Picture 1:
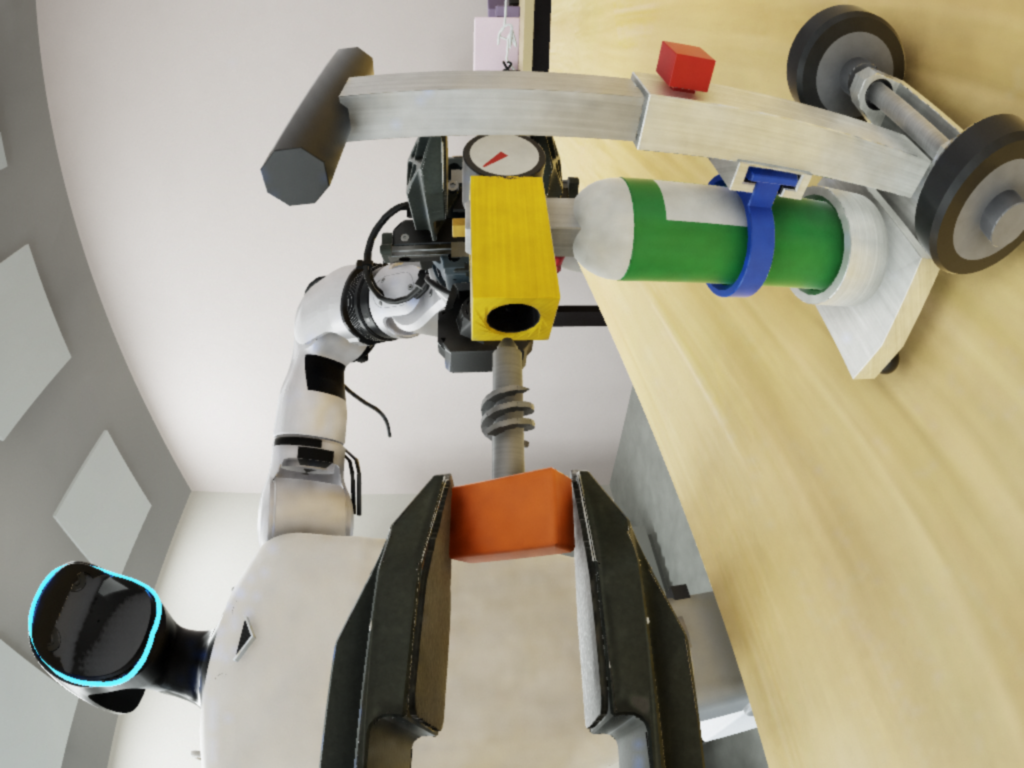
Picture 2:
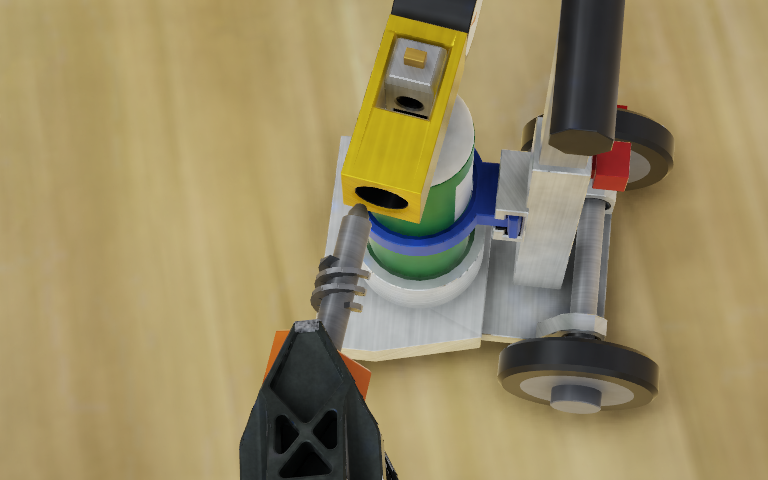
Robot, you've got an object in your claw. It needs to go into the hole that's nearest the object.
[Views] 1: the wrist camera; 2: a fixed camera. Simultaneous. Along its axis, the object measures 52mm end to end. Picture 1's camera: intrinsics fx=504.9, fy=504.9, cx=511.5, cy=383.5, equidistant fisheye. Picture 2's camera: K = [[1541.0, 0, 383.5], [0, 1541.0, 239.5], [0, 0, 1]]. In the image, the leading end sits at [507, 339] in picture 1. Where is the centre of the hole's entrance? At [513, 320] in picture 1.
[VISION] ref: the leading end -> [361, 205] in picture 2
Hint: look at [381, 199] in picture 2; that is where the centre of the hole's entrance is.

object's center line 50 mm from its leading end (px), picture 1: [508, 546]
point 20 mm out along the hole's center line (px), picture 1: [520, 396]
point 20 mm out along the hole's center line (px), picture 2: [356, 278]
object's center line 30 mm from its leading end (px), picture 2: [331, 325]
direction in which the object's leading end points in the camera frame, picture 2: [0.22, -0.90, 0.37]
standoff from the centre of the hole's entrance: 3 mm
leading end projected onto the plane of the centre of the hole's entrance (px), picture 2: [364, 192]
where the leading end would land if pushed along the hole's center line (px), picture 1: [506, 328]

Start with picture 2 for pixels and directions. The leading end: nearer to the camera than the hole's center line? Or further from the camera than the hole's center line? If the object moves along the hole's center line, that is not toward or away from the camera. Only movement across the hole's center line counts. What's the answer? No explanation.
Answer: nearer

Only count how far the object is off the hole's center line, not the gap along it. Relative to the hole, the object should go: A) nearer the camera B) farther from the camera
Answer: B

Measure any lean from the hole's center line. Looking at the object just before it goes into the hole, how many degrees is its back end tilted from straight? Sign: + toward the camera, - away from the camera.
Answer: +4.4°

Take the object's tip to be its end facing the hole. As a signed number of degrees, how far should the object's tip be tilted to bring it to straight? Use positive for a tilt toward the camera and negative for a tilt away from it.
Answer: +4.4°

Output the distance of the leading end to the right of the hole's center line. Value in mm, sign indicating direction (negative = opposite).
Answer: -4
